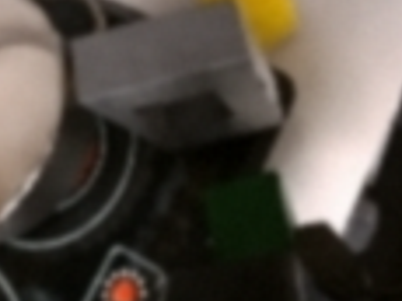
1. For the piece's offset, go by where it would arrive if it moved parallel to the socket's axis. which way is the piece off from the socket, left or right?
right
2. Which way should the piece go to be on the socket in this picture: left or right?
left
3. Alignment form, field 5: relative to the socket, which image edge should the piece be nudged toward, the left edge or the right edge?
Left edge
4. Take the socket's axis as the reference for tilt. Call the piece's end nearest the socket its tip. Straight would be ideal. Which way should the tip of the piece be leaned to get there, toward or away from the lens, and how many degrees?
Toward the lens, 5.2°
